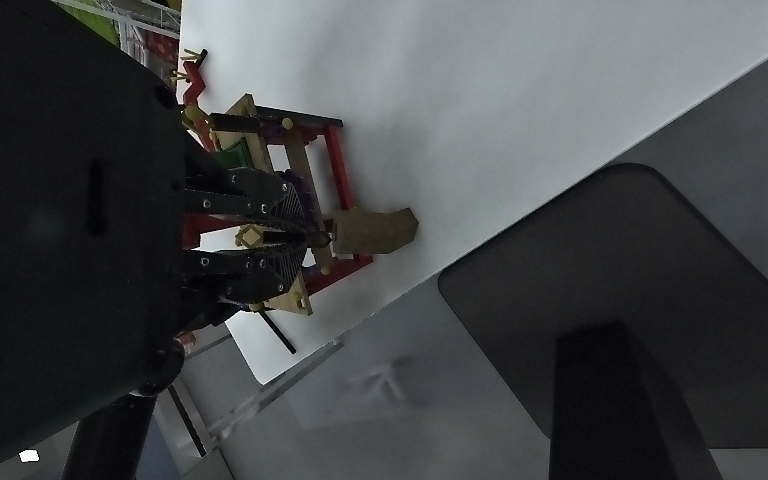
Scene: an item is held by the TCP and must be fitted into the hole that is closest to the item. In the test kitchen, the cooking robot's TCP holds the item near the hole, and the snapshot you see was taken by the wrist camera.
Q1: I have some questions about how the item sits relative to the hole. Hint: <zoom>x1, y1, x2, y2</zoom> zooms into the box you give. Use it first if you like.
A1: <zoom>260, 210, 360, 310</zoom>
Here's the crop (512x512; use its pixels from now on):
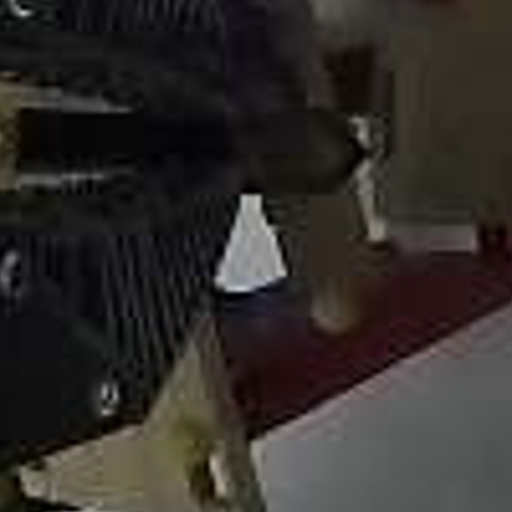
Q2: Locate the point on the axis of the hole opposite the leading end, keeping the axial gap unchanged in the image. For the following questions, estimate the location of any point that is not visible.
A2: (370, 114)
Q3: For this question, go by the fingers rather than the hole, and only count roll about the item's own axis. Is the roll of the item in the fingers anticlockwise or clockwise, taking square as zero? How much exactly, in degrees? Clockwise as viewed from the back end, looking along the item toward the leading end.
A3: Unclear from this view: probably between 4 deg anticlockwise and 32 deg anticlockwise. A closer look or another angle would help.
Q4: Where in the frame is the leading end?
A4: (368, 153)
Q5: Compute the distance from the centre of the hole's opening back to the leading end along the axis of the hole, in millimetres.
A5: 3.2
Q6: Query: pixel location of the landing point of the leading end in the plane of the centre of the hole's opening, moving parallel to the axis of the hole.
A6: (386, 153)
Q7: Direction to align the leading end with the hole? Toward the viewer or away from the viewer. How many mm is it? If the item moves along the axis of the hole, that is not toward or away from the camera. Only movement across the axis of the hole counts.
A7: Hard to tell from this view: somewhere between 10.0 mm toward and 8.0 mm away. A closer look or another angle would help.
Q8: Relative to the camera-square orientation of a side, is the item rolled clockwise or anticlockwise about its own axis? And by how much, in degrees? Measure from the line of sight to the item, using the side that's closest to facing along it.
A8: Unclear from this view: somewhere between 4 deg anticlockwise and 33 deg anticlockwise. A closer look or another angle would help.
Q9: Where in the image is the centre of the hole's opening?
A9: (388, 114)
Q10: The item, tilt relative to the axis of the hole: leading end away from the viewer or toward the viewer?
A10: Away
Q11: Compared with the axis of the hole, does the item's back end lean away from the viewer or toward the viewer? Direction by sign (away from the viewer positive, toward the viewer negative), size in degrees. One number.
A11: -9
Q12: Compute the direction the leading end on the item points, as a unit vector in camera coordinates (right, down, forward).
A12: [0.85, 0.03, 0.53]
